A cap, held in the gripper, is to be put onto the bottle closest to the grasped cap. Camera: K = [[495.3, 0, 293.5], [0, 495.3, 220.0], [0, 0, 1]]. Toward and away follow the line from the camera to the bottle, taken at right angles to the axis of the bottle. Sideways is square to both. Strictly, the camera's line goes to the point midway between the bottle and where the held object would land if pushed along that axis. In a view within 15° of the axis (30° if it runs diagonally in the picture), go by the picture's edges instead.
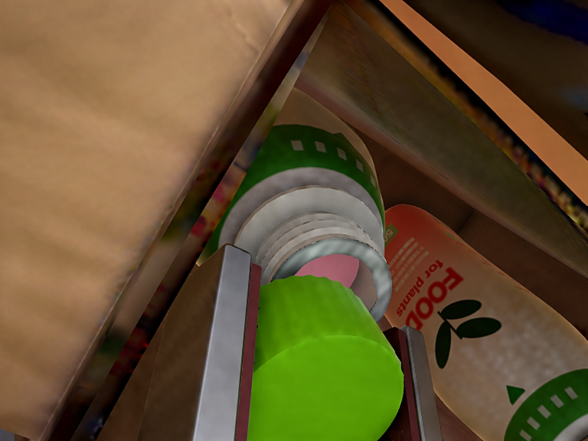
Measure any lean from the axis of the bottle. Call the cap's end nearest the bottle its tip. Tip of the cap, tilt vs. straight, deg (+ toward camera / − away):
3.3°
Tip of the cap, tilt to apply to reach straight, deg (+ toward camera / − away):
-3.3°
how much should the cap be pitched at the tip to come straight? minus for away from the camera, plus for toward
-3.3°
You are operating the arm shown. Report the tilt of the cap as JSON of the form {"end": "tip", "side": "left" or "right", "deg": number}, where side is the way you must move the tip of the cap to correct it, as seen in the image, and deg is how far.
{"end": "tip", "side": "right", "deg": 2.2}
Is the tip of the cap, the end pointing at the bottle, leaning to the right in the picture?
No
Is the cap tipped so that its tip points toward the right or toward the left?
Its tip points toward the left.
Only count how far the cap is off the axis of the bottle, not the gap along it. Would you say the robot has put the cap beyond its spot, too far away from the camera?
Yes
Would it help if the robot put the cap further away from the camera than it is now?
No
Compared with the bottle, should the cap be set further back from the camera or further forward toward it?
Further forward
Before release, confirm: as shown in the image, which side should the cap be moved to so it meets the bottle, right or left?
Right
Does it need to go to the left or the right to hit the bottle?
right
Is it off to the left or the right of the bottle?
left
